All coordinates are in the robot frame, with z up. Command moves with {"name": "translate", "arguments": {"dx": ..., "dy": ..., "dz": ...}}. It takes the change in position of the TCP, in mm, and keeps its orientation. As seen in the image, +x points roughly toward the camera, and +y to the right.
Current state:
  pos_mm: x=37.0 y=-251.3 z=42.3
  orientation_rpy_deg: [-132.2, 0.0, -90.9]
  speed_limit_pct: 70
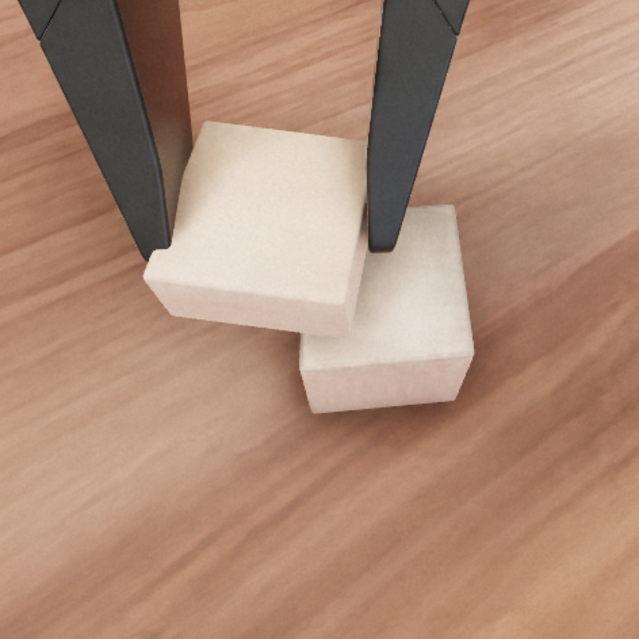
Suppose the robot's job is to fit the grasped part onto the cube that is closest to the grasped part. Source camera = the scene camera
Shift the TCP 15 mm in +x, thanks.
{"name": "translate", "arguments": {"dx": 15.0, "dy": 0.0, "dz": 0.0}}
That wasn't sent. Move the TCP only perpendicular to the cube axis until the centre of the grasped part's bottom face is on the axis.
{"name": "translate", "arguments": {"dx": 5.3, "dy": 17.3, "dz": 0.0}}
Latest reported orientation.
[-132.2, 0.0, -90.9]
